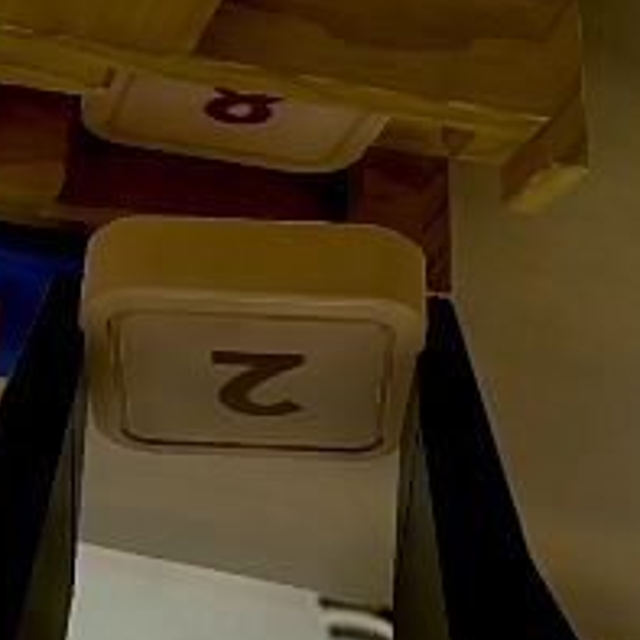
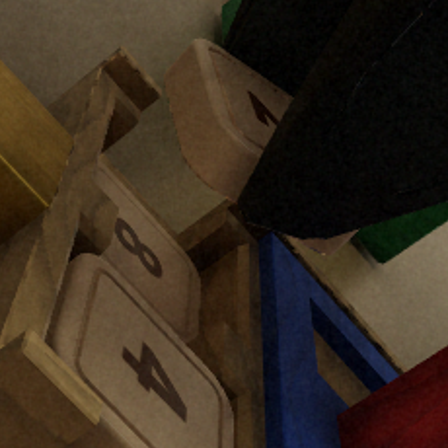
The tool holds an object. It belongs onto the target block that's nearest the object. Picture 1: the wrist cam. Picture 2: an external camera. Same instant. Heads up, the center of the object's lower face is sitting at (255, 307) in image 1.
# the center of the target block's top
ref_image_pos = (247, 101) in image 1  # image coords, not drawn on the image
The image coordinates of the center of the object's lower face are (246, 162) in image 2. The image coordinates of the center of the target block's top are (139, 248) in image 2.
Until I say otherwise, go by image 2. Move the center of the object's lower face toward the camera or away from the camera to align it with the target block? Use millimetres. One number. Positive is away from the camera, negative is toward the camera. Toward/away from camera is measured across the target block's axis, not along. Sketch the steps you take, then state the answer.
Image 2: leading end at (246, 162), target block at (139, 248)
Image 1: leading end at (255, 307), target block at (247, 101)
Let g be the gap along the axis, d the offset away from image 2's camera, and s the offset downward in image 2
s ≈ -0.7 mm
In image 2 it looks 19.1 mm out along the axis: 0.94 g + 0.35 d = 19.1
In image 1 it looks 1.7 mm across the axis (right is positive): 0.84 d - 0.54 s = 1.7
Solving: g = 19.7 mm, d = 1.6 mm
Answer: -1.6
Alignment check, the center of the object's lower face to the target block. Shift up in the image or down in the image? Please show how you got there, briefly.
Leading end at (246, 162), target block at (139, 248)
Gap along the axis ≈ 19.8 mm
Pushed straight on, it lands at (139, 242)
Its miss has a component of 4.8 px up in the image
Scale that way ≈ 6.92 px/mm
Offset = 4.8 / 6.92 = 0.7 mm
Answer: down
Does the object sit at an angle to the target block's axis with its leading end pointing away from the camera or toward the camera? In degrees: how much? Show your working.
If it were straight, the object would be seen about 77° from end-on
It's seen about 71° from end-on
Its rear end leans 77 - 71 = 6° toward the camera, so its leading end points away from the camera
Answer: away, 6°
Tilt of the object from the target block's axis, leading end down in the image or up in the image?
down
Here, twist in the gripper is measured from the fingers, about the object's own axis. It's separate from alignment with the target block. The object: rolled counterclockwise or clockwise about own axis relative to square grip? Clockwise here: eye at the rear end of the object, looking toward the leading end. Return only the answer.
counterclockwise
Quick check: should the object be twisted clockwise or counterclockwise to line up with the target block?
clockwise
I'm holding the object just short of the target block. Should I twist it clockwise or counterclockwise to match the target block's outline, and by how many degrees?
Clockwise, 16 degrees.
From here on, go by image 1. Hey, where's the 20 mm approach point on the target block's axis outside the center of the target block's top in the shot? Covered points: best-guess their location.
(236, 307)
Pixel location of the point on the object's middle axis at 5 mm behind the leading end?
(253, 358)
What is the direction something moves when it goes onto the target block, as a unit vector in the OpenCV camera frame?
[0.04, -0.86, 0.51]
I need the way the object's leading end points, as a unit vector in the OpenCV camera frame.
[0.04, -0.75, 0.66]
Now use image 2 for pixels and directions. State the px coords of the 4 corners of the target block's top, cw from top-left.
(85, 141), (204, 270), (199, 367), (59, 220)
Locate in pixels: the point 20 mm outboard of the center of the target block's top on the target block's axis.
(248, 167)
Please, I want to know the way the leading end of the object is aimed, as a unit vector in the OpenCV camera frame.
[-0.62, 0.67, 0.41]
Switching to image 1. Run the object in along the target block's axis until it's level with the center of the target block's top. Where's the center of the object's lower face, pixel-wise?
(265, 103)
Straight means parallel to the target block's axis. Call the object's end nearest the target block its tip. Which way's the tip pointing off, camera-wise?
Away from the camera.
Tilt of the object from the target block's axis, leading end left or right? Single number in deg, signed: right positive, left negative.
0
